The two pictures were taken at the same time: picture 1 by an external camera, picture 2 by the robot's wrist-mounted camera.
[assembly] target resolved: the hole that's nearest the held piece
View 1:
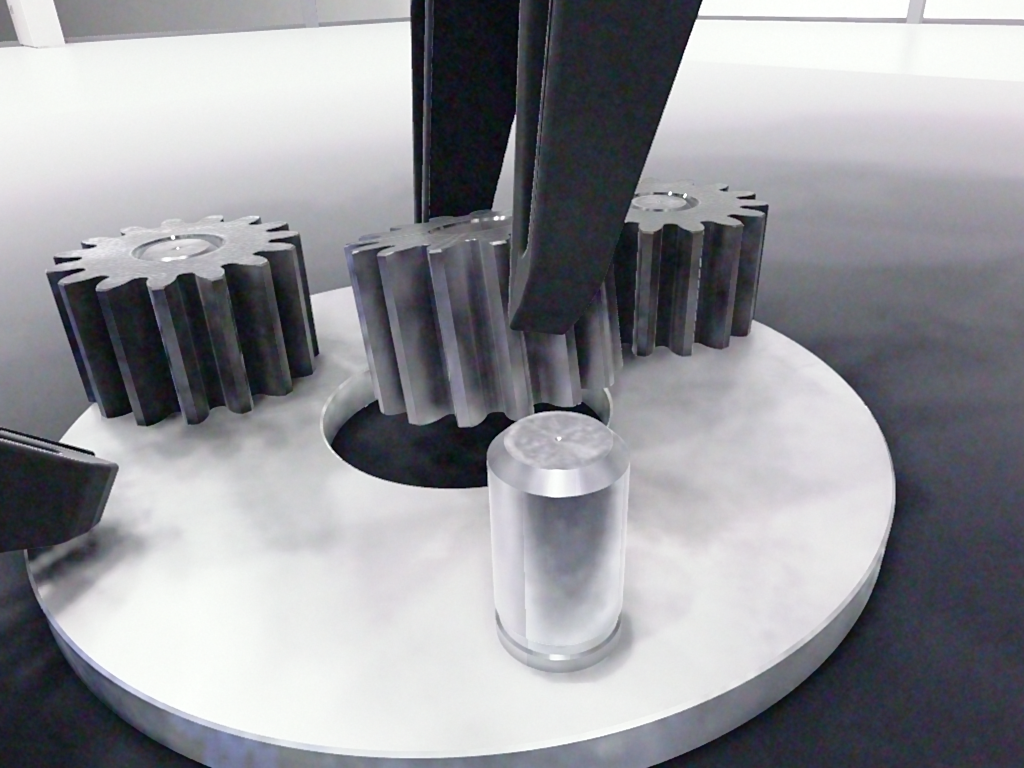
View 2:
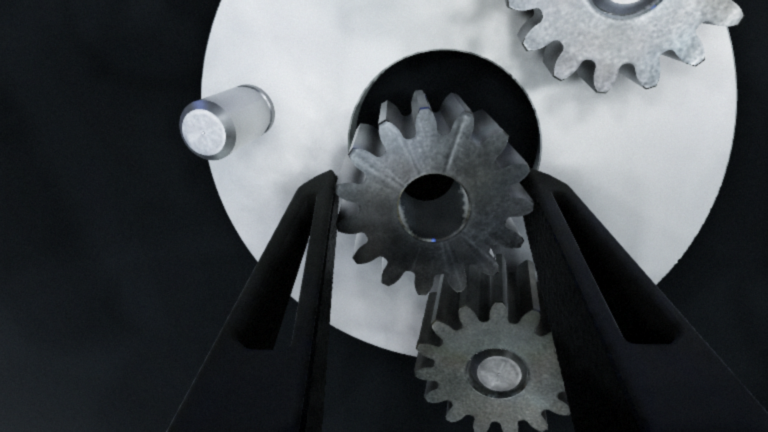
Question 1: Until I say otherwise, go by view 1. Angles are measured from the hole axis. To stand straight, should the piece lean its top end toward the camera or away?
toward

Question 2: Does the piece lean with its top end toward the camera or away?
away

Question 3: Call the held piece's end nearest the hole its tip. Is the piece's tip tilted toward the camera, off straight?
Yes.

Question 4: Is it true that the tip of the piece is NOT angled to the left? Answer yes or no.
yes

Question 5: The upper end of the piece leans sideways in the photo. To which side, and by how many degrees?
Left, 6°

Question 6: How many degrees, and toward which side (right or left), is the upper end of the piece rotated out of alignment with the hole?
6° to the left

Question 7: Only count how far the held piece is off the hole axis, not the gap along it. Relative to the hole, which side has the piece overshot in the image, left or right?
Right

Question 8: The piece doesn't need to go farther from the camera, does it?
Yes, it does.

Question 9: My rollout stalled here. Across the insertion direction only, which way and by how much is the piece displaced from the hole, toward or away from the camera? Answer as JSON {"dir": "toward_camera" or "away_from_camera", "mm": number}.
{"dir": "toward_camera", "mm": 1.3}
